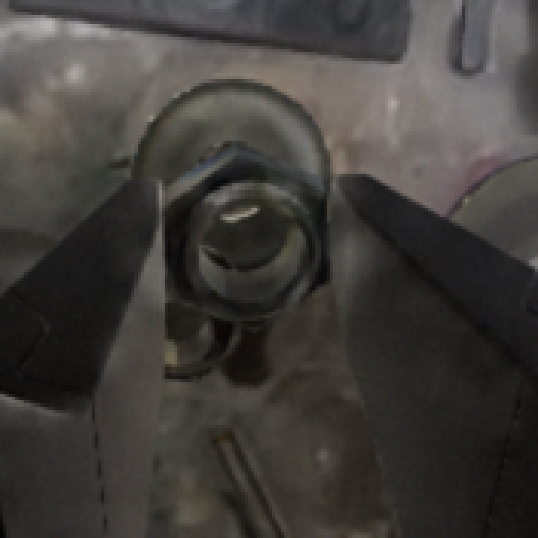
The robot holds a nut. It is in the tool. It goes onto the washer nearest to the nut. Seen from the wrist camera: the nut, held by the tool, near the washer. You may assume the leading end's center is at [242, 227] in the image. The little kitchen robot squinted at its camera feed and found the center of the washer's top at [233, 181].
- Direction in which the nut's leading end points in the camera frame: [-0.08, -0.26, 0.96]

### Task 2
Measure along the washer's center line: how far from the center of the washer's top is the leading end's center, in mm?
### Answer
Can't tell exactly when looking along the axis: roughly 11 to 26 mm. A side view would help.
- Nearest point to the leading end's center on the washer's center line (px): [253, 203]
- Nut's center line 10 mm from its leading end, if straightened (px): [257, 246]
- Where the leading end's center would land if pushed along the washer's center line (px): [223, 203]

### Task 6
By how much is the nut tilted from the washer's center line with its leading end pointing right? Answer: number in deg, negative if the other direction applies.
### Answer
5

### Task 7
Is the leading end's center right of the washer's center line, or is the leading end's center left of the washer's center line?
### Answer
Left

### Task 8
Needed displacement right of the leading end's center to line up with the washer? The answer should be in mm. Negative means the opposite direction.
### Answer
1.4

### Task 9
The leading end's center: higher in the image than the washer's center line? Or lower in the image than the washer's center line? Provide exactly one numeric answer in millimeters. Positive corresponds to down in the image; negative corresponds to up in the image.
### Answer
3.2

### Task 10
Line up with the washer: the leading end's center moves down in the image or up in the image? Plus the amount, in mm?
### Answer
Up, 3.2 mm

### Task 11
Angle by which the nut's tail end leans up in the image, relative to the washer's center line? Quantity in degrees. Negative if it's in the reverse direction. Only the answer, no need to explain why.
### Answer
-7

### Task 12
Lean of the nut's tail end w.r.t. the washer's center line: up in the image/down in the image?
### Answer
Down
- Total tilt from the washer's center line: 9°
